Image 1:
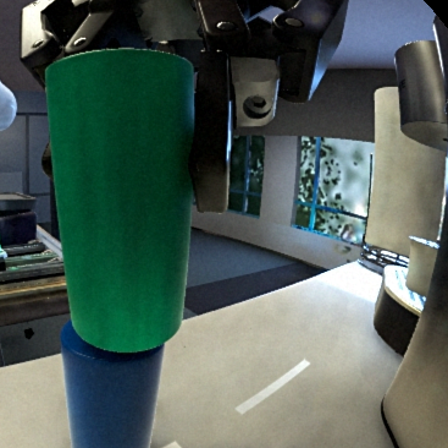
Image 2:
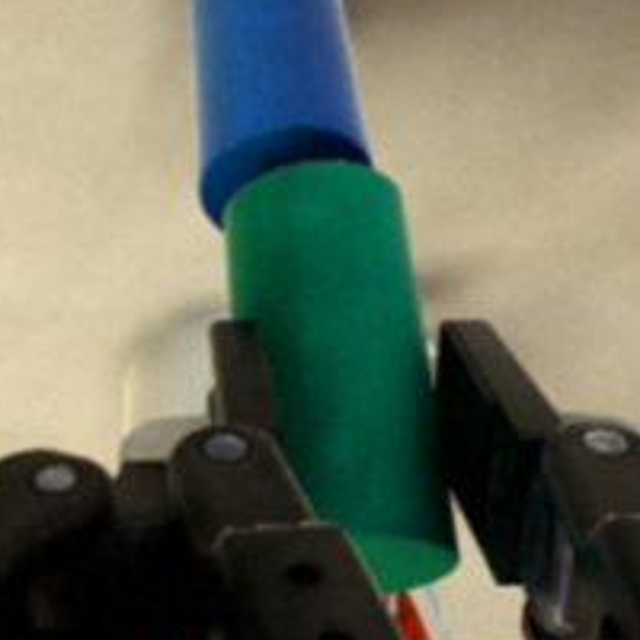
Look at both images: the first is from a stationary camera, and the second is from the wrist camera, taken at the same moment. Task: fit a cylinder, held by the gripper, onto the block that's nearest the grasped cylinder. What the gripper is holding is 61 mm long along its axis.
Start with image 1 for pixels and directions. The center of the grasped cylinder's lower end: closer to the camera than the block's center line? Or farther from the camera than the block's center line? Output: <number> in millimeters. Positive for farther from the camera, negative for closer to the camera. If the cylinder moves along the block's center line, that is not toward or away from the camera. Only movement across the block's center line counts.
-1
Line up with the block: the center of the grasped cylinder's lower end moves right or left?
Left
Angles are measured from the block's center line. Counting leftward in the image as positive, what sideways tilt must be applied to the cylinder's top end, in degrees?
-3°
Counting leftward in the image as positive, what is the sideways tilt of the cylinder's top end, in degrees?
3°
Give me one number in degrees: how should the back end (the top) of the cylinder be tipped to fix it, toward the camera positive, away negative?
-9°
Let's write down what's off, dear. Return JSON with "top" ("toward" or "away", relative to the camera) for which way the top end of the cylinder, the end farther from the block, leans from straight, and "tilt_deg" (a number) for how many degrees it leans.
{"top": "toward", "tilt_deg": 9}
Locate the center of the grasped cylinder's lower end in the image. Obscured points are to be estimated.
(126, 315)
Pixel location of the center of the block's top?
(113, 330)
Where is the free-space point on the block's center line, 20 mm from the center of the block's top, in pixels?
(114, 261)
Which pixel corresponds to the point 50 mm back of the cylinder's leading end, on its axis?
(121, 114)
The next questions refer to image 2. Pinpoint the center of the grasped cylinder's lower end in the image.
(312, 212)
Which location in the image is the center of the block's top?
(286, 191)
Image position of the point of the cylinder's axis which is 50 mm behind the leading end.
(344, 500)
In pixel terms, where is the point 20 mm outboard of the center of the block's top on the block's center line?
(298, 282)
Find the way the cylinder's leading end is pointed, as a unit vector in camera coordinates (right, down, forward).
[-0.03, -0.88, 0.48]
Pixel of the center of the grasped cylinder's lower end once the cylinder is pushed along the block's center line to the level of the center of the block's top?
(309, 189)
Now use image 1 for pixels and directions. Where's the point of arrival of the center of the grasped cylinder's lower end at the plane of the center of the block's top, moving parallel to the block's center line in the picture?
(126, 332)
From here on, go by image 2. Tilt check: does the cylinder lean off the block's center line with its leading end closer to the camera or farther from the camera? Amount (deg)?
Closer, 10°
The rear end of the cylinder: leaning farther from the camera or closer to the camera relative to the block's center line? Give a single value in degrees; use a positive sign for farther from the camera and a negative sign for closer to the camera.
10
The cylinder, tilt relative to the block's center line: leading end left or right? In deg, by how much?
Right, 1°
